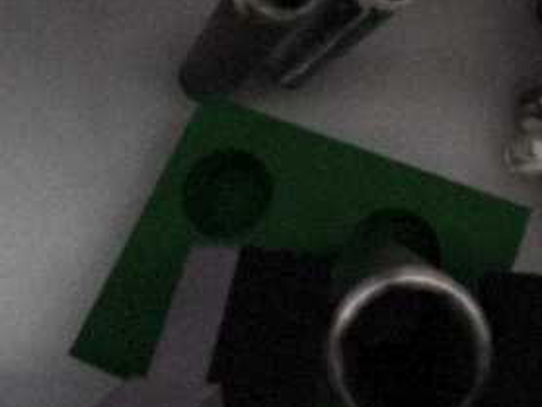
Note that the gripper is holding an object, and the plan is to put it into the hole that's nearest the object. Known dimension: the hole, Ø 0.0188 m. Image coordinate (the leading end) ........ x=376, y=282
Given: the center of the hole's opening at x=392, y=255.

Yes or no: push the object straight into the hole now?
No. Tilt the object's rear end 7° to the left and 15° toward the top of the picture, pivoting on its leading end. Shift the object 3.0 mm to the right and 5.6 mm toward the top of the picture. Then push it straight in.
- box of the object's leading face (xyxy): [331, 237, 420, 327]
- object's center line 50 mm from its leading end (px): x=398, y=332
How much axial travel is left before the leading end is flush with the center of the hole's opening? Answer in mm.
Unclear from nearly end-on: roughly 0 to 14 mm. A look from the side would help.
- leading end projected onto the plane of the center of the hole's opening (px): x=377, y=284
